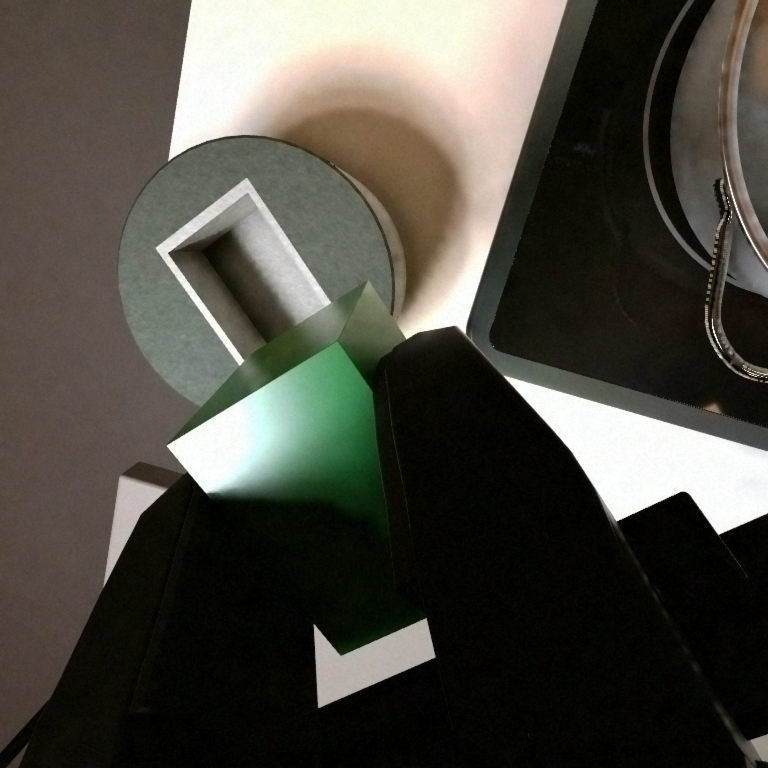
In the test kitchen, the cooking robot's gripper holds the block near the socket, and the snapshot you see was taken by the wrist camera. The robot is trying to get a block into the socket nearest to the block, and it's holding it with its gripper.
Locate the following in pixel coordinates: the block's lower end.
(366, 404)
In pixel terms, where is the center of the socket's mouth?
(252, 288)
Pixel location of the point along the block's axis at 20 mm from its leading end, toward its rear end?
(354, 455)
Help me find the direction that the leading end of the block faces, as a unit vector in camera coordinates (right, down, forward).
[0.07, -0.36, 0.93]
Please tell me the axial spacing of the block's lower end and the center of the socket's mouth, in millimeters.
46.2
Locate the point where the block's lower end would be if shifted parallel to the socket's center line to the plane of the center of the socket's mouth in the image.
(389, 354)
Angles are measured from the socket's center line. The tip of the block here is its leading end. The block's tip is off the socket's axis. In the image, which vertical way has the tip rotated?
Up
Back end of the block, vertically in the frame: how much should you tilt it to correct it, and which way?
6°, up
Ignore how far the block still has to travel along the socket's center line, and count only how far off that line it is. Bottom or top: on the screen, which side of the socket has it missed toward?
bottom
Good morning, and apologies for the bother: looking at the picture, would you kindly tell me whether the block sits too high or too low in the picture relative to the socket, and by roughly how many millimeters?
Too low, by 16.8 mm
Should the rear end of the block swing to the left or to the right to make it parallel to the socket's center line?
left
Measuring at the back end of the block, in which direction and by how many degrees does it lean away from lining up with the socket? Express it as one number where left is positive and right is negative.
-2°
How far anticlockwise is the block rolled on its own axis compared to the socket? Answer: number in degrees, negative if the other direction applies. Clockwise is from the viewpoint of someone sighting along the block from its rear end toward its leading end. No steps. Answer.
-2
